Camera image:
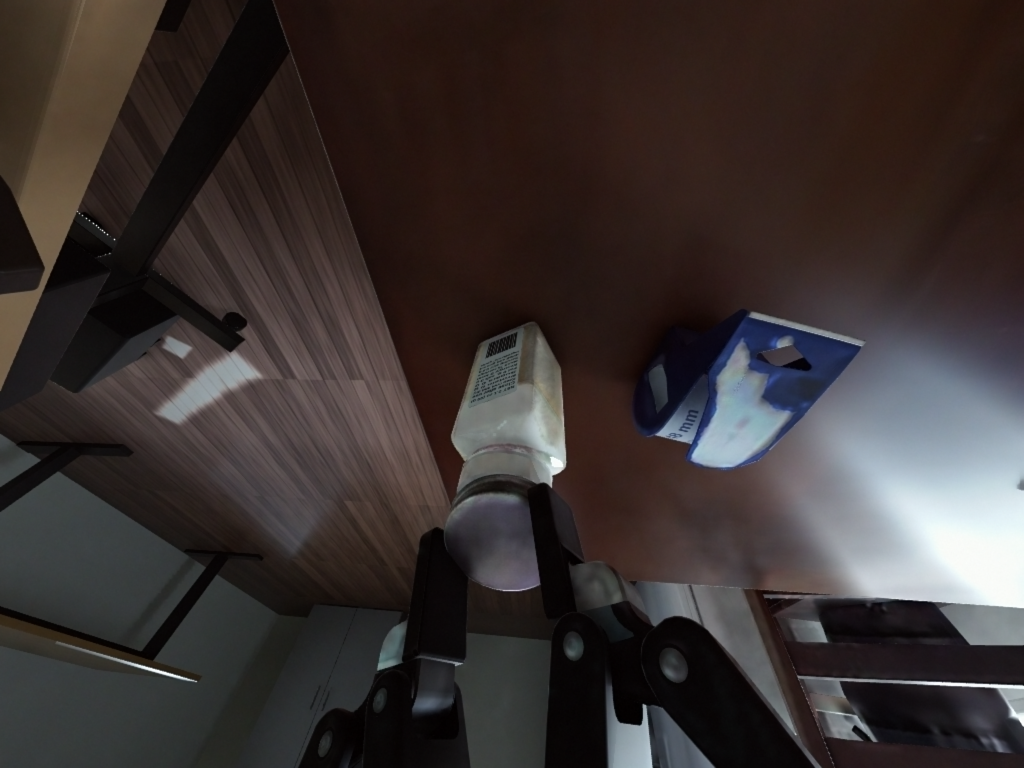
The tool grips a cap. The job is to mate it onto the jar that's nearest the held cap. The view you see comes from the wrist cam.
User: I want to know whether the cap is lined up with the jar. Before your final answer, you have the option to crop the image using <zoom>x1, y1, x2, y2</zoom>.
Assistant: <zoom>430, 430, 620, 620</zoom>
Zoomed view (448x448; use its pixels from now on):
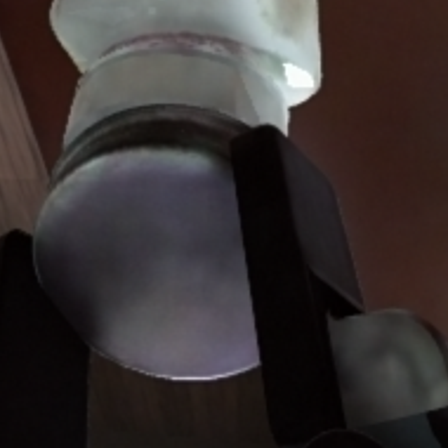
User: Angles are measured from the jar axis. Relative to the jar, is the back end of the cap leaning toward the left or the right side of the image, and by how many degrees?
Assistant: Toward the left side, 6 degrees
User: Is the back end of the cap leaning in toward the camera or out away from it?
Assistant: toward
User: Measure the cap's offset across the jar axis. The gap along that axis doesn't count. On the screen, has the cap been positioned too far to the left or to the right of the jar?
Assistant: It has been positioned too far to the right.
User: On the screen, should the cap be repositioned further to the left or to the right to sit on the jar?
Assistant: It should be repositioned further to the left.
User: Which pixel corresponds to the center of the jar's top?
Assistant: (173, 167)
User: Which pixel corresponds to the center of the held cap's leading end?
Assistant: (180, 221)
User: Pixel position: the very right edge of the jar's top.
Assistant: (287, 180)
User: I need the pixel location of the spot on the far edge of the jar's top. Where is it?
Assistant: (168, 223)
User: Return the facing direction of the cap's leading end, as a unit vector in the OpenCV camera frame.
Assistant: [0.15, -0.30, 0.94]
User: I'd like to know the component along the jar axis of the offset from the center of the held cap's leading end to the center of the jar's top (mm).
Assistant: 9.2 mm
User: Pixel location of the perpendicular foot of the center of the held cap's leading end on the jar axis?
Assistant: (167, 219)
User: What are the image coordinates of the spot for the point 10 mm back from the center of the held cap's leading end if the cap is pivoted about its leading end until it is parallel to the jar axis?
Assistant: (174, 285)
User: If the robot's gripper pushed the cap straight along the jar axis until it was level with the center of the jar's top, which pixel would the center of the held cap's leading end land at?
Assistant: (186, 169)
